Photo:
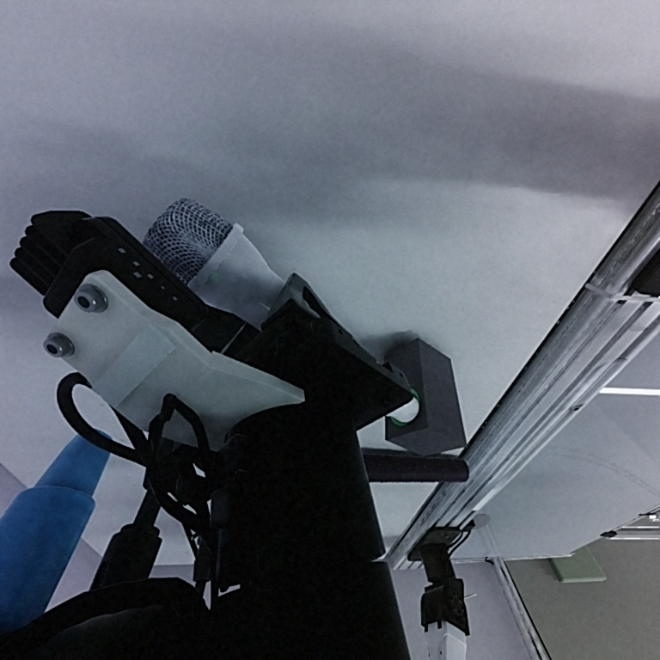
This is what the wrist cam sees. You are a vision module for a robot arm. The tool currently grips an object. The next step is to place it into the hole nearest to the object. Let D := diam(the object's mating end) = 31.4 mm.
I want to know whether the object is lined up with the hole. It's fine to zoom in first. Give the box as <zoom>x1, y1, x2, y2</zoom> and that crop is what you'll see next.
<zoom>370, 370, 470, 470</zoom>
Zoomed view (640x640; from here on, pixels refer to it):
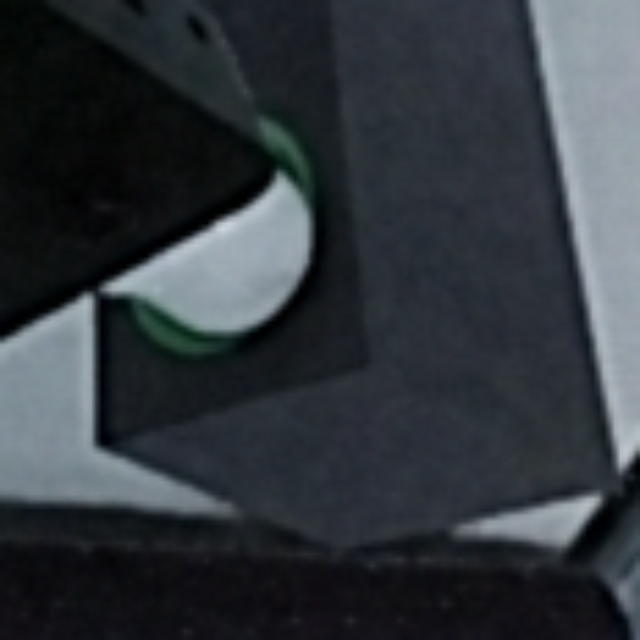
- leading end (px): (235, 250)
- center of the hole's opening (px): (214, 230)
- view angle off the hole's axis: 47.2°
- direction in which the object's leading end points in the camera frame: [0.68, 0.55, 0.48]
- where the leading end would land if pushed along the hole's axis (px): (252, 259)
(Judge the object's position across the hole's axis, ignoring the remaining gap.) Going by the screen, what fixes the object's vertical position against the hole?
Bring it higher
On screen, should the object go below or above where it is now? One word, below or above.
above
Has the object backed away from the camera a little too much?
No
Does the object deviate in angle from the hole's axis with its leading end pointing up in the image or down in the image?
down
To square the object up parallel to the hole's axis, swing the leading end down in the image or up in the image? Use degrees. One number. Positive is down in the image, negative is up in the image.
-7.5
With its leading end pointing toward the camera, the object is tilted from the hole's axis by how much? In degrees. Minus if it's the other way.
-6.5
